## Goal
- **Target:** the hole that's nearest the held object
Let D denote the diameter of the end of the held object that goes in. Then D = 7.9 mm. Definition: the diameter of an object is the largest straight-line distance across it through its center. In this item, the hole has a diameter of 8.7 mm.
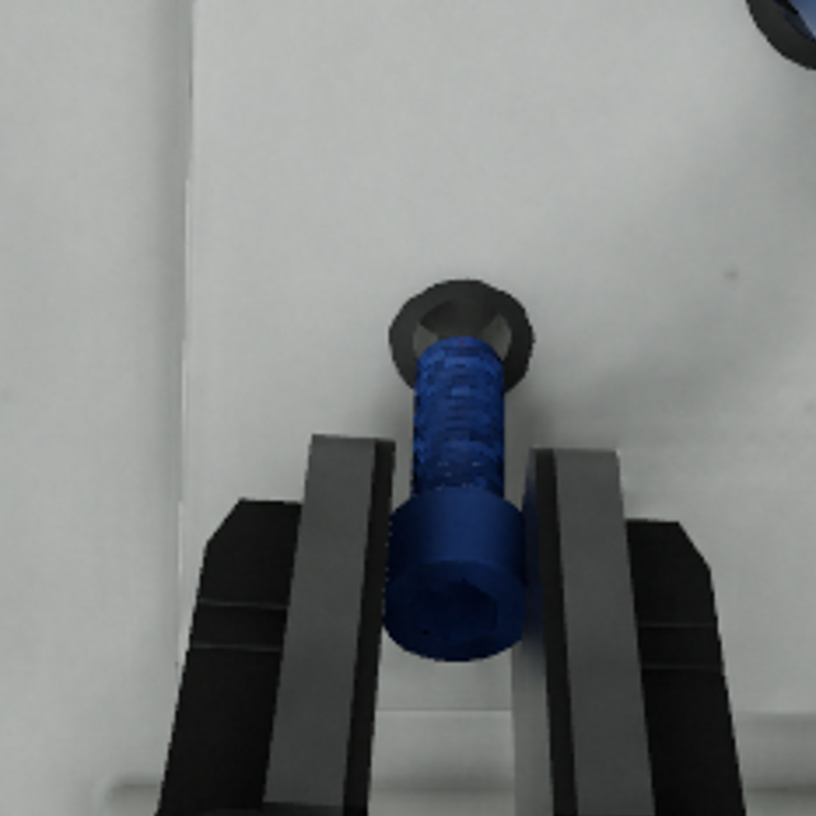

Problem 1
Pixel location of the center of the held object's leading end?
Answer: (460, 369)
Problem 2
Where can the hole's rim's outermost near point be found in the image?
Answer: (456, 298)
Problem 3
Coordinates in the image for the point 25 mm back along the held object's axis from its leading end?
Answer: (456, 585)
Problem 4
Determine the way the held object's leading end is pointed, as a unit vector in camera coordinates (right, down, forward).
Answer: [-0.02, -0.59, 0.80]
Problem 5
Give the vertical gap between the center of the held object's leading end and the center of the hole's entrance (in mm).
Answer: 1.5 mm
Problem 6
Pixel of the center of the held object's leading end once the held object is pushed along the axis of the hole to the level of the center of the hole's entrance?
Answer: (459, 361)
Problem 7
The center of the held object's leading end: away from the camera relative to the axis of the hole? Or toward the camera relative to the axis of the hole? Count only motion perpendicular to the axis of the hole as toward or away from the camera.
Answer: away
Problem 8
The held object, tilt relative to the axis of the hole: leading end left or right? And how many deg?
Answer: right, 5 deg
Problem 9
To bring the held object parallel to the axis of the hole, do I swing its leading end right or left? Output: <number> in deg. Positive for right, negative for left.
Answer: -5
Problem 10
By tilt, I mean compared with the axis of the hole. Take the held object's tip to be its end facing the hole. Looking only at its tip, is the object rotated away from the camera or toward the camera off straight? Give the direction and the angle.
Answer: Toward the camera, 15°
